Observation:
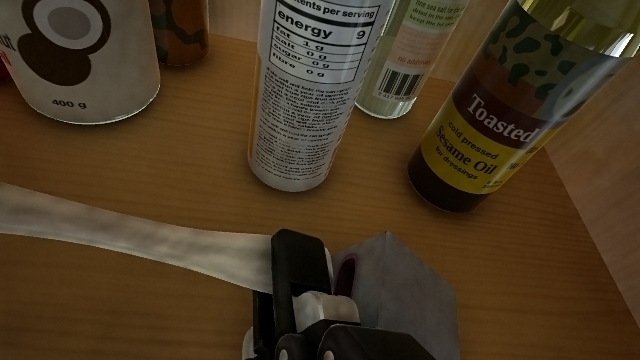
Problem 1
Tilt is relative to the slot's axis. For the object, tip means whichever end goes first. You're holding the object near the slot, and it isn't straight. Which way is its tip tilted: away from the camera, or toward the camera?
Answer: away

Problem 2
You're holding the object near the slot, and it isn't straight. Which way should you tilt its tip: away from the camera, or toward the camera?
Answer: toward

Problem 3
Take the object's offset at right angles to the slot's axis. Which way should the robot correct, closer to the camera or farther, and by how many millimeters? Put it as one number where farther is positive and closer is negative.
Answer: -5 mm

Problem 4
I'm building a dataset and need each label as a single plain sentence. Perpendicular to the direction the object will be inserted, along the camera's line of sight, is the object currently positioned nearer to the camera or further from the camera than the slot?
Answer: It is positioned further from the camera.

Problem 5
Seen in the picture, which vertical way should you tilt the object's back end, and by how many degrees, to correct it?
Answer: Up, 21°

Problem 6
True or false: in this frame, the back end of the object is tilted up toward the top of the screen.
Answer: False
